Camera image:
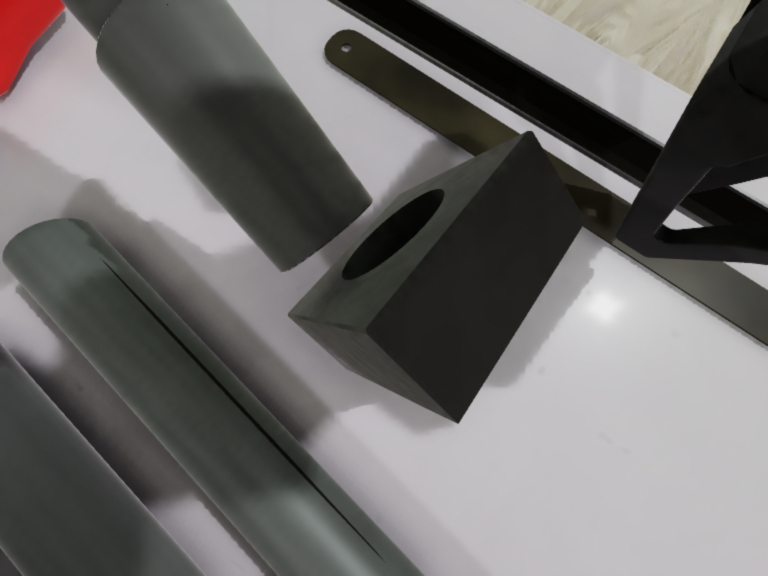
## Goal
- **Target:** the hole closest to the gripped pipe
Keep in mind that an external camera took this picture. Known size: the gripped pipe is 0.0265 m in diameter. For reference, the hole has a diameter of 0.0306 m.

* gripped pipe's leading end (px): (327, 235)
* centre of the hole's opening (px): (390, 233)
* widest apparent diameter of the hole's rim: 133 px
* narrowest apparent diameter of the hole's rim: 31 px
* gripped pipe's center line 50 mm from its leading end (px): (155, 24)
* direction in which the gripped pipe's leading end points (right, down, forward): [0.60, 0.75, 0.29]
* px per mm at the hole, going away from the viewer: 1.0
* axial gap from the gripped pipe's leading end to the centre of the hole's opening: 9.3 mm
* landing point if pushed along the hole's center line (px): (354, 265)

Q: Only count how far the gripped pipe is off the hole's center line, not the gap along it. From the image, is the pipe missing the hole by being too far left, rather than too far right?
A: Yes

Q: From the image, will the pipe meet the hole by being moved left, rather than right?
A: No

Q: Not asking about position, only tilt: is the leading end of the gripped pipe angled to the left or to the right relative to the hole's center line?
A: left

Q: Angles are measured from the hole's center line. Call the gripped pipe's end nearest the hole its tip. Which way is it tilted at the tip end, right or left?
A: left

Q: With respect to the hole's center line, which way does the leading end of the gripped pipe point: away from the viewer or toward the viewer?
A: toward

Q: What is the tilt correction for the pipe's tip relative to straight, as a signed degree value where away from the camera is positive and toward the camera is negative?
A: +2°
